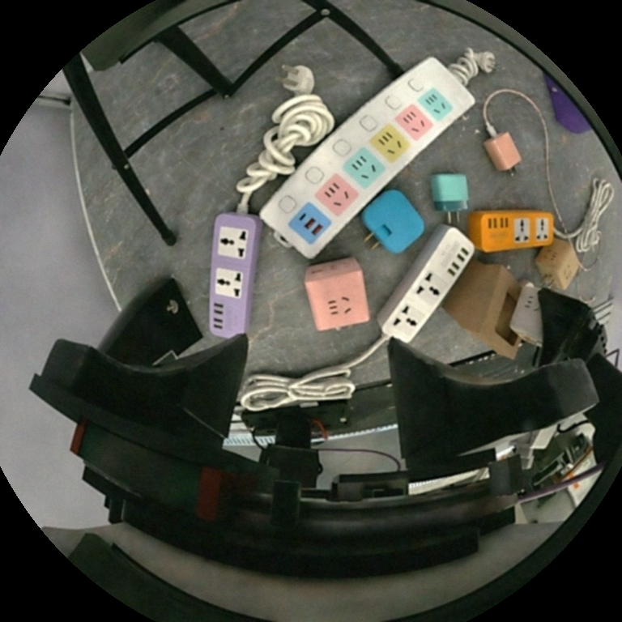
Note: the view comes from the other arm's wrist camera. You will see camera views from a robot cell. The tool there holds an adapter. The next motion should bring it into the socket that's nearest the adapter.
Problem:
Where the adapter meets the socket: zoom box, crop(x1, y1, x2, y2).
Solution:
crop(460, 260, 580, 380)
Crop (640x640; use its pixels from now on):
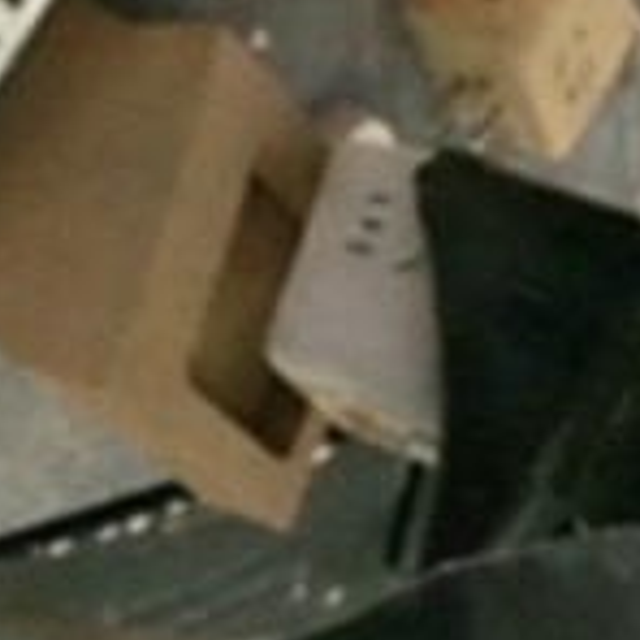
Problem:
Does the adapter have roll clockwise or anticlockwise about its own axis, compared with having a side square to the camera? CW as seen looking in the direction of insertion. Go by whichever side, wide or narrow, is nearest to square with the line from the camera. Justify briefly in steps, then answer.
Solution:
Across its leading end, its midline runs from x=298, y=385 to x=370, y=186
Square to the camera, that would run from x=311, y=391 to x=358, y=177
So it's rolled about 16° clockwise
So: clockwise
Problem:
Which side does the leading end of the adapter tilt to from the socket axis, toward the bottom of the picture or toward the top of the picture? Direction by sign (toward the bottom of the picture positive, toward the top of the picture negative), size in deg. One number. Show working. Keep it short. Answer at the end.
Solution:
Leading end at x=337, y=285
30 mm back along its center line: x=428, y=311
If it were straight, that would be at x=431, y=302
The difference has a component of 9.3 px toward the bottom of the picture
At about 4.32 px/mm, that's 9.3 / 4.32 = 2.2 mm
Its tail end leans asin(2.2 / 30) = 4° that way, so its leading end points toward the top of the picture
So: -4
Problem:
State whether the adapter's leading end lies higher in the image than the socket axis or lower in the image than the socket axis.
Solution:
higher
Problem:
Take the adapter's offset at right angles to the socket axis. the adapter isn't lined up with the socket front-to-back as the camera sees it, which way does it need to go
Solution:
forward, toward the camera
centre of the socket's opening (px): x=280, y=307
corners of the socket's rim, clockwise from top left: x=261, y=130, x=362, y=245, x=287, y=469, x=179, y=379
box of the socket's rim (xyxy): [179, 130, 362, 469]
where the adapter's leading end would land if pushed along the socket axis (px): x=324, y=282
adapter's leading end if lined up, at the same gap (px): x=293, y=310
